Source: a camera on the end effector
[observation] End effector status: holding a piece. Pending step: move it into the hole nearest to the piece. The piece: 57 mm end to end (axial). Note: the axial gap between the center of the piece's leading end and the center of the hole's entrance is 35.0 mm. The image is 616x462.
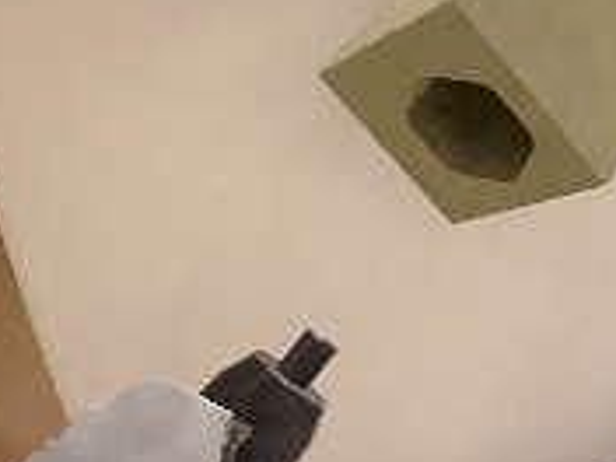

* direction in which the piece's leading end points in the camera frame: [0.61, -0.77, 0.18]
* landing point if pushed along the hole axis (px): (445, 166)
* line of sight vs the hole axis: 52.3°
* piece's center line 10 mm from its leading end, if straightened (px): (281, 395)

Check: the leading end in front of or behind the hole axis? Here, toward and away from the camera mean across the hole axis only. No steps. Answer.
behind

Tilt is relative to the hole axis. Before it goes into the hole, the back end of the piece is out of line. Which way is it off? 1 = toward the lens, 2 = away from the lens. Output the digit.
2
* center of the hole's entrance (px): (468, 131)
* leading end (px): (323, 339)
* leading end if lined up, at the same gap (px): (339, 313)
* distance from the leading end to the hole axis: 11 mm
